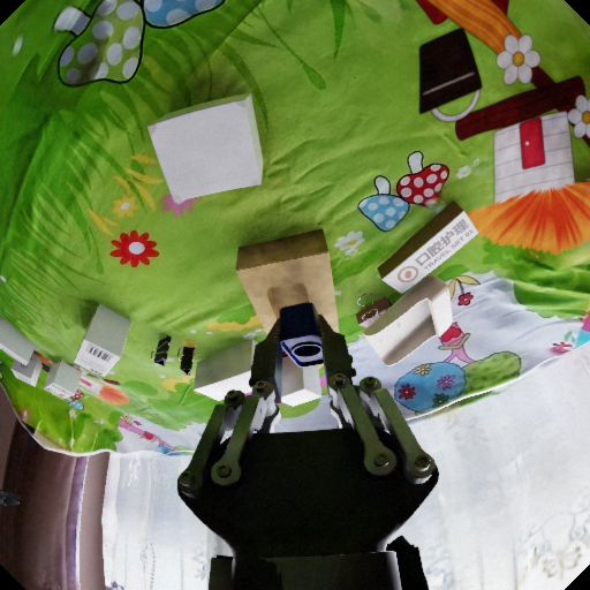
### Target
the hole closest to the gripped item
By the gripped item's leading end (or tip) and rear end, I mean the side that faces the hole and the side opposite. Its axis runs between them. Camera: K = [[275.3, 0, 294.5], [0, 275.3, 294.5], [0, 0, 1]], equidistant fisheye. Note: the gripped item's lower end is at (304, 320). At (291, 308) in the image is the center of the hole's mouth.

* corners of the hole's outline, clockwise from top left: (264, 288), (304, 281), (315, 325), (281, 331)
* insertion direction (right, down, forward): [-0.07, -0.73, 0.68]
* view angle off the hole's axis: 50 degrees
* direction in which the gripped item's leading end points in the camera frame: [-0.06, -0.80, 0.59]
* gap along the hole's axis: 11.8 mm
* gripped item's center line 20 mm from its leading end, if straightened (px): (307, 345)
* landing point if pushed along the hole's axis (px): (302, 307)

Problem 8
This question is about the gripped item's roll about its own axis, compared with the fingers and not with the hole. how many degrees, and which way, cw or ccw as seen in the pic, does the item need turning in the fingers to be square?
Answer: 11° cw

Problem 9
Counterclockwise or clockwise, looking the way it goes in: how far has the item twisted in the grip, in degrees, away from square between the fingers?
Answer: counterclockwise, 11 degrees

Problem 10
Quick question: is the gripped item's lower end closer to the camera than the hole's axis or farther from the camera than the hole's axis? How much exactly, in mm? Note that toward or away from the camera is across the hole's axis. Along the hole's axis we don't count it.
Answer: closer, 0.1 mm

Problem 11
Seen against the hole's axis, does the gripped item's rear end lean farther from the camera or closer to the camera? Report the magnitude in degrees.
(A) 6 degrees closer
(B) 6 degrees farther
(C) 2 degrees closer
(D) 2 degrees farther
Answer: B

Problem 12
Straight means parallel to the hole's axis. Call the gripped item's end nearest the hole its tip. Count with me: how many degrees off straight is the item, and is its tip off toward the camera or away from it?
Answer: 6 degrees, toward the camera.

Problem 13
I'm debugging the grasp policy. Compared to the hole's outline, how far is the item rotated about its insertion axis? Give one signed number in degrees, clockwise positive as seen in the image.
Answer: -6°

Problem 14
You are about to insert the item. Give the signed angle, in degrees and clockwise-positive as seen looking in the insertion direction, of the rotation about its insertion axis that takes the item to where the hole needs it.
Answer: +6°

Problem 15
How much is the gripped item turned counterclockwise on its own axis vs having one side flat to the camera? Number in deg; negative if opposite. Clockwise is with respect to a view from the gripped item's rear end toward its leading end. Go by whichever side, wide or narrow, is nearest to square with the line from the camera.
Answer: 13
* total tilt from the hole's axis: 6 degrees
